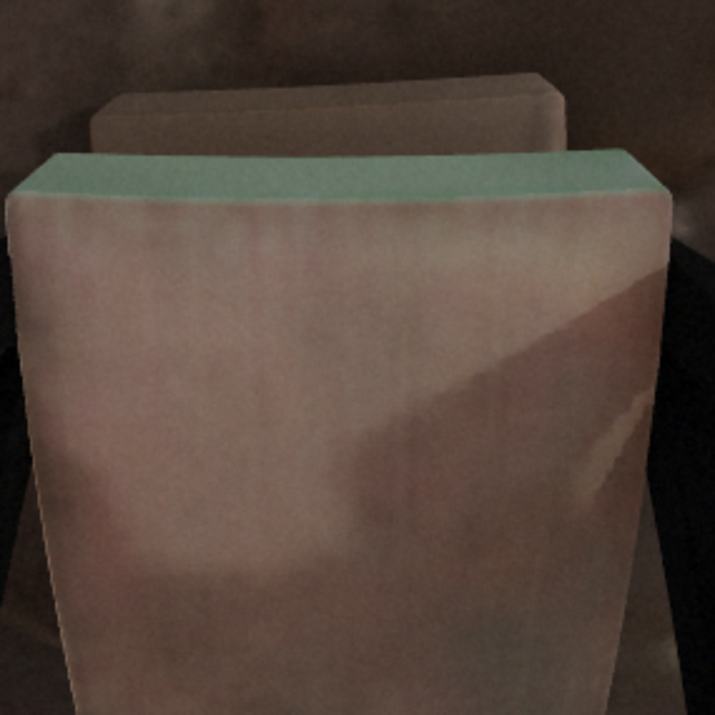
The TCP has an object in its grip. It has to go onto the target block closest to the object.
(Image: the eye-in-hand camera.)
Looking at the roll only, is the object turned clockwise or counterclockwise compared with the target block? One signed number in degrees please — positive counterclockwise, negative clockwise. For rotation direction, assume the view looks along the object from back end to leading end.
-2.6
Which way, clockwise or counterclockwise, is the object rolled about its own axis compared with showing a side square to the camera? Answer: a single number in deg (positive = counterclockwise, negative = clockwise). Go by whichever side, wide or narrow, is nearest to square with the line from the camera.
1.2
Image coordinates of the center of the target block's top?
[339, 369]
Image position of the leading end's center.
[340, 460]
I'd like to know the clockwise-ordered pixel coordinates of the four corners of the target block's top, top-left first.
[84, 111], [568, 87], [560, 563], [144, 579]
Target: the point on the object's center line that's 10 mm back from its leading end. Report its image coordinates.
[340, 503]
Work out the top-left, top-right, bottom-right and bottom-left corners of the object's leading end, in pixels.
[48, 150], [631, 146], [577, 669], [106, 668]
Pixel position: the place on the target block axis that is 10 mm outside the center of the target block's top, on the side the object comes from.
[338, 399]
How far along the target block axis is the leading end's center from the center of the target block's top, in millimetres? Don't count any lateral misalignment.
26.2 mm
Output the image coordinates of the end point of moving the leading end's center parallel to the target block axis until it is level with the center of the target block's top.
[342, 373]
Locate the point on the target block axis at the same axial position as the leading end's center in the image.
[337, 456]
